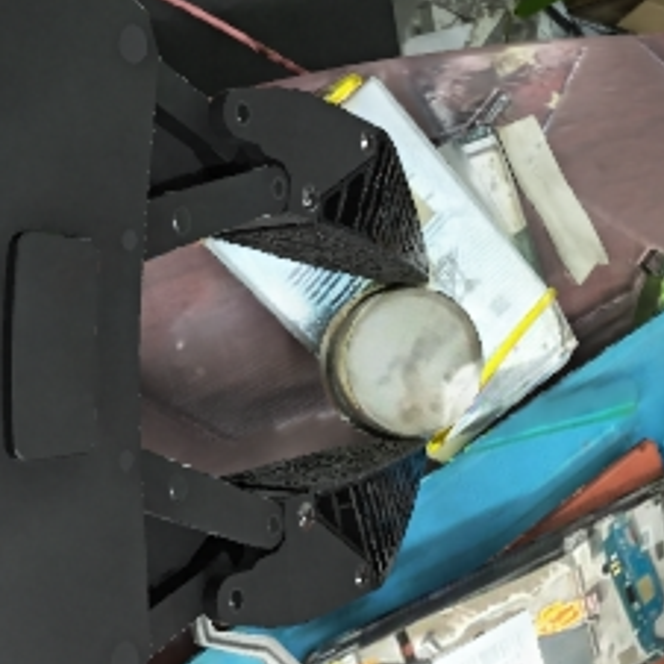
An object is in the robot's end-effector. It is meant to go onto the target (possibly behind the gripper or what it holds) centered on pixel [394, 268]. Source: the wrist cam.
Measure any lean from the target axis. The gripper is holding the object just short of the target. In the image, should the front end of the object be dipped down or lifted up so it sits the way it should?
up
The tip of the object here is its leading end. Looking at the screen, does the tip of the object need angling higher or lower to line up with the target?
Higher
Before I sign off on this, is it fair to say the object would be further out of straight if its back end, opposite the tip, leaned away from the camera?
No
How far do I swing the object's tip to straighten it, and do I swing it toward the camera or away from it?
7°, toward the camera
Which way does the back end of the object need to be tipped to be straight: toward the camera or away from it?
The back end needs to be tipped away from the camera.
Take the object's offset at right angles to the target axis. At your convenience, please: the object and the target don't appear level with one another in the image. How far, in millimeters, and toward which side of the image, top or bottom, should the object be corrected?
Toward the top, 25.6 mm
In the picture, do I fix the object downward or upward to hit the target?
Fix it upward in the picture.
